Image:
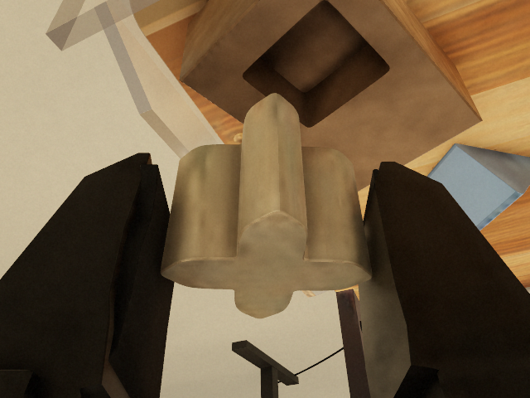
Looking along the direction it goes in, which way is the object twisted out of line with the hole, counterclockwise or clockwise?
It's twisted 4.3° clockwise out of line.
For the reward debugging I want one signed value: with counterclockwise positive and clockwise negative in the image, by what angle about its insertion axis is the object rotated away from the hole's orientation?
-4.3°
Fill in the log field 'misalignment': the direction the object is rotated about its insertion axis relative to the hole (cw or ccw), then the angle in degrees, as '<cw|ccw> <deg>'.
cw 4.3
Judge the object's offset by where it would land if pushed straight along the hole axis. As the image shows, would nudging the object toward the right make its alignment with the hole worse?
No
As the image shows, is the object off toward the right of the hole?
No
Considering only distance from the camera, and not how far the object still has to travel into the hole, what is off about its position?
It is too close to the camera
